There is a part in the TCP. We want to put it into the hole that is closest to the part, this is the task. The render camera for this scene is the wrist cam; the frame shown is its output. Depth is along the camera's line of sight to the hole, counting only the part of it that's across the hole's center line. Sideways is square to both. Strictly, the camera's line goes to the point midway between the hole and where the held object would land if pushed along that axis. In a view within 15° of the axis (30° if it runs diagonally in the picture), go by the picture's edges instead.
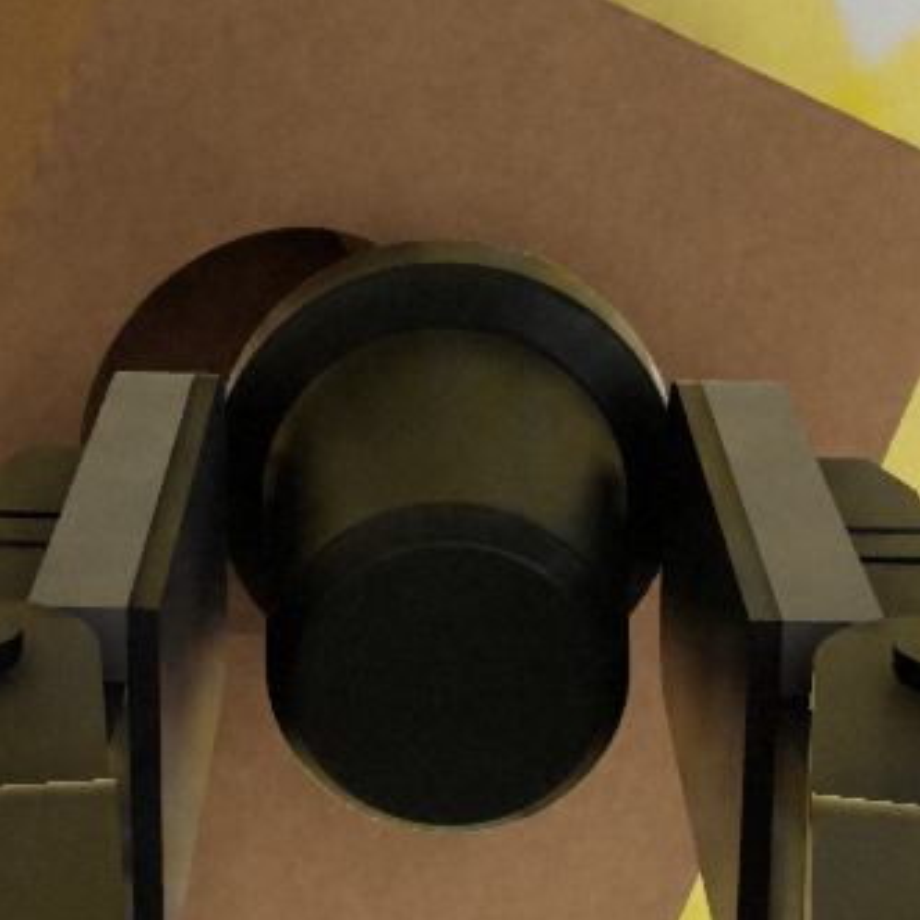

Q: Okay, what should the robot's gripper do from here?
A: Tilt the part's tail end 19 deg up in the image and 19 deg away from the camera, pivoting on its leading end. Shift the part 6.3 mm down in the image. Then push it straight in.

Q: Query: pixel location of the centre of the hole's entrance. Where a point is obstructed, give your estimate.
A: [282, 433]

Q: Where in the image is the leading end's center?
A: [444, 448]

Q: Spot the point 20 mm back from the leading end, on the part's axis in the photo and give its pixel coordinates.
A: [446, 578]

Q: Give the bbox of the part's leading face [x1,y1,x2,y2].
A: [220, 234, 672, 652]

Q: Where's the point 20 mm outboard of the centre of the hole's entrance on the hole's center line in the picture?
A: [396, 528]

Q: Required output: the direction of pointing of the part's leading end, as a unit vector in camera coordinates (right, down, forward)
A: [0.05, -0.25, 0.97]

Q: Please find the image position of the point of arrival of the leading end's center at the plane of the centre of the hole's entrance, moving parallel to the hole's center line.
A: [333, 366]
